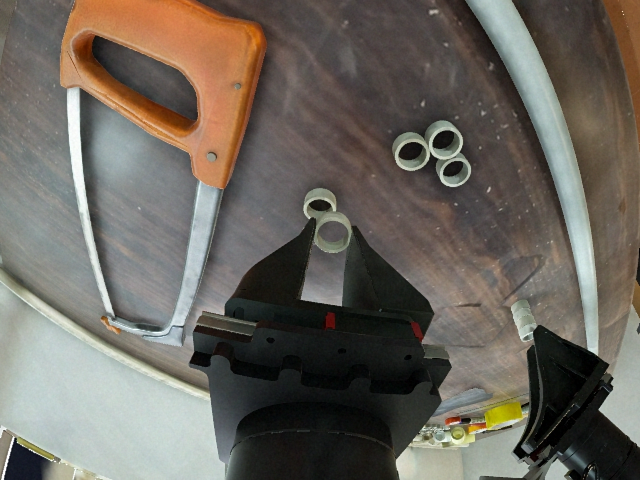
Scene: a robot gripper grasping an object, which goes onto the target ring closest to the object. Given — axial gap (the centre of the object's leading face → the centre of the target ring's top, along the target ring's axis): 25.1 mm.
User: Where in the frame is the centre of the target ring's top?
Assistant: (319, 210)

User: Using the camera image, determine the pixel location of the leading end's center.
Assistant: (332, 228)

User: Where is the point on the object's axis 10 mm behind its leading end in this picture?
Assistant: (332, 235)

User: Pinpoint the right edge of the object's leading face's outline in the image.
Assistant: (350, 229)

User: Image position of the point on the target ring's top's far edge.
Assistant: (319, 222)

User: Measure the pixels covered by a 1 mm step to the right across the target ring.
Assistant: 1.5

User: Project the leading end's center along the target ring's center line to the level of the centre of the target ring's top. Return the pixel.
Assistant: (332, 202)

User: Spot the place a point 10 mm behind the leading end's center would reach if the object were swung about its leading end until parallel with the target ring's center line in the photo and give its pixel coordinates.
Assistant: (332, 240)

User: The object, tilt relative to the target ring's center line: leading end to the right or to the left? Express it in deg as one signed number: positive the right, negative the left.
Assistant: -1

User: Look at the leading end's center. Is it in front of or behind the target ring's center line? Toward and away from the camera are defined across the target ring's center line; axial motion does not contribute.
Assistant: in front

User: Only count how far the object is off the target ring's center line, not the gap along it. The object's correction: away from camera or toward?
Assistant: Away from the camera.

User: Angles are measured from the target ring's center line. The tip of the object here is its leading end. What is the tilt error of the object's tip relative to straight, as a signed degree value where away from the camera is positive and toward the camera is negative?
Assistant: +18°

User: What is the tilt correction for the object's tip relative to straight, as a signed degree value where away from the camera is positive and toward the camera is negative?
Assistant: -18°
